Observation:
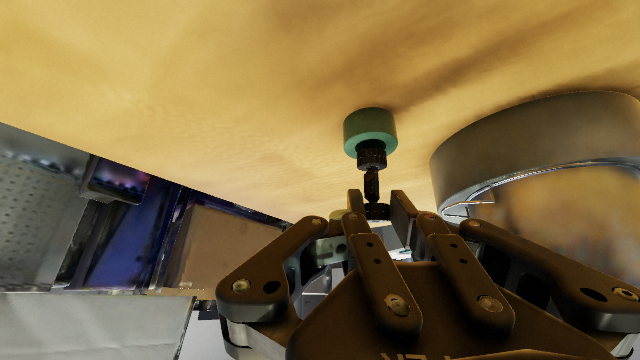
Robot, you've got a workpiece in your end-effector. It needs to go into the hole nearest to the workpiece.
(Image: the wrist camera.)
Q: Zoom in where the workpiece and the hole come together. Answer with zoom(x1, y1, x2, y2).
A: zoom(320, 110, 440, 230)
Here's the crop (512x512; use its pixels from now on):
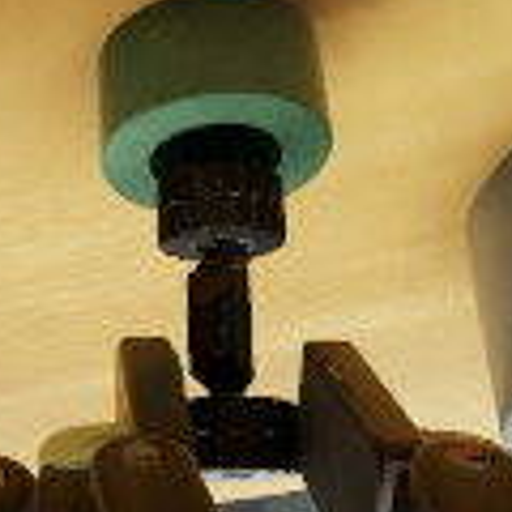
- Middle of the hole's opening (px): x=214, y=160
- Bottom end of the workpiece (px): x=218, y=181
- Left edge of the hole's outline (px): x=148, y=167
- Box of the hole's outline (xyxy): [148, 122, 283, 194]
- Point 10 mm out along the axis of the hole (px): x=219, y=213
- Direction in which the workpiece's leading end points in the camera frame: [0.01, -0.97, 0.25]
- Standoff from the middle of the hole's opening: 2.4 mm
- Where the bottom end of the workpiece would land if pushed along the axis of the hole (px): x=217, y=169
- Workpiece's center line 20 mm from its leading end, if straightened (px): x=228, y=290
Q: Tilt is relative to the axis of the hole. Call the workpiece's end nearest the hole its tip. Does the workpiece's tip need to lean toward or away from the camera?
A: It needs to lean away from the camera.
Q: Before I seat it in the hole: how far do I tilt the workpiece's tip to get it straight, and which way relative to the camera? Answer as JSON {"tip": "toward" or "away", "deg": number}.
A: {"tip": "away", "deg": 10}
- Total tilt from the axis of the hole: 10°
